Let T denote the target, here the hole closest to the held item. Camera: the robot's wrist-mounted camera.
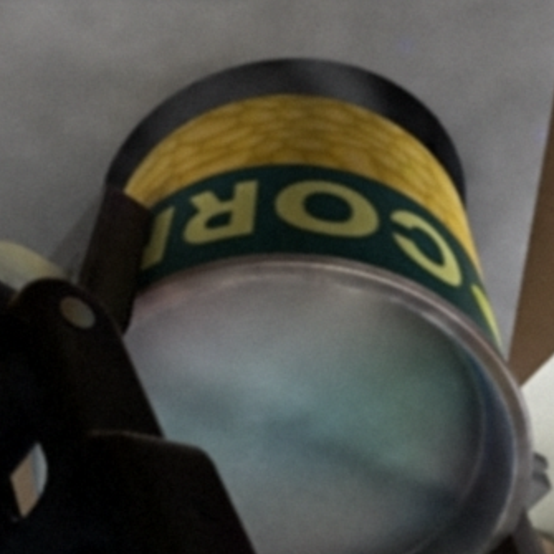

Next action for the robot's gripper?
Swing the held item's tail end 6° right and 8° away from the camera, pivoting on its leading end. Move the held item 3 mm towards the camera. Then push it straight in.

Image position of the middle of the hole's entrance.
x=286, y=222

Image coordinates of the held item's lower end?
x=291, y=258

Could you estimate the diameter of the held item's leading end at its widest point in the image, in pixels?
356 px

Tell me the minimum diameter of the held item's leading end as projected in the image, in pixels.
307 px

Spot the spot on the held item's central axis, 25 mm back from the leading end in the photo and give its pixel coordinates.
x=289, y=339

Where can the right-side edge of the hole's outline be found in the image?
x=465, y=189

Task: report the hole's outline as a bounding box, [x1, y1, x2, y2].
[97, 57, 464, 360]

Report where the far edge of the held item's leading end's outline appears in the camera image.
x=314, y=401

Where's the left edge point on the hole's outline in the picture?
x=102, y=256

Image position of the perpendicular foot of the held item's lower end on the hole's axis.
x=290, y=245

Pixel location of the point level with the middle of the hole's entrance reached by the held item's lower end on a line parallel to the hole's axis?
x=287, y=235

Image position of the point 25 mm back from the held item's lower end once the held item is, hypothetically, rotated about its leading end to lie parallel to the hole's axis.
x=308, y=354
